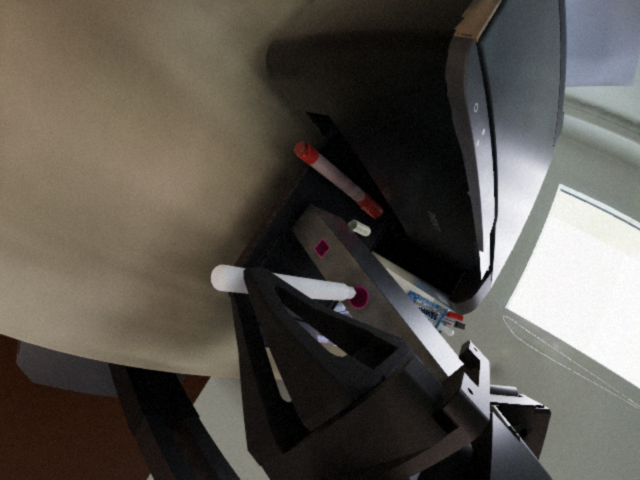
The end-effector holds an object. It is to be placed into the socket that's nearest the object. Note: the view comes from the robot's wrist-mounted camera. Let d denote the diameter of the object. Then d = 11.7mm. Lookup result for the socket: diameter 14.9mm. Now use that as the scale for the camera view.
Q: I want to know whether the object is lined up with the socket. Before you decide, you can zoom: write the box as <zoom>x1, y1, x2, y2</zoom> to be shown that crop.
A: <zoom>310, 230, 410, 330</zoom>
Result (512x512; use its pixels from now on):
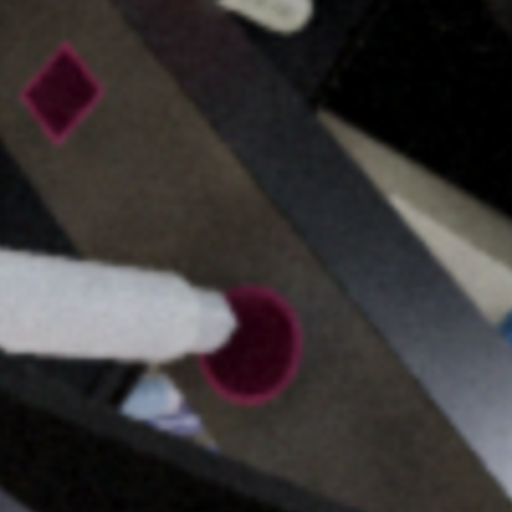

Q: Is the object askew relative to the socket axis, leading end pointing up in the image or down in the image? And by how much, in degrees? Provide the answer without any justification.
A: 0 degrees

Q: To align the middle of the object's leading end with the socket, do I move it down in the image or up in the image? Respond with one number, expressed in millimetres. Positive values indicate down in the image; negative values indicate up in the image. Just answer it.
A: 2.8

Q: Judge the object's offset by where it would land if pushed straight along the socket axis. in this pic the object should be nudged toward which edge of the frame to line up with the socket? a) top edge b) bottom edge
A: b

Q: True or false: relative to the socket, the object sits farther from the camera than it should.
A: True

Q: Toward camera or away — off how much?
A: 2.6 mm away from the camera.

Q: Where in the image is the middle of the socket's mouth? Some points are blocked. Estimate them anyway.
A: x=248, y=344

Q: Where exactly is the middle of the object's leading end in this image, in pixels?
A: x=231, y=323

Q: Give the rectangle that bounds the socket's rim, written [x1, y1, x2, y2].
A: [203, 292, 295, 397]

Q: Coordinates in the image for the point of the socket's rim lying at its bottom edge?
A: x=243, y=397

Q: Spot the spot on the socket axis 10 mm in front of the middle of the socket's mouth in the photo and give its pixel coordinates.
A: x=211, y=341

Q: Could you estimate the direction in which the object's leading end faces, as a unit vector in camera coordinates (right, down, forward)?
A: [0.61, 0.19, 0.77]

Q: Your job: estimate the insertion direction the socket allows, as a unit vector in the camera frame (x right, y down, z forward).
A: [0.61, 0.20, 0.77]

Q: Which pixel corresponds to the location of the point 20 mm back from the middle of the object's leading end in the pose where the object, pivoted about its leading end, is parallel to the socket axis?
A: x=153, y=315

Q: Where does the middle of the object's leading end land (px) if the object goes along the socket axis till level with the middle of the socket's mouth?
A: x=235, y=323

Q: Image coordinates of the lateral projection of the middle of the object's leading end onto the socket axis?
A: x=245, y=344
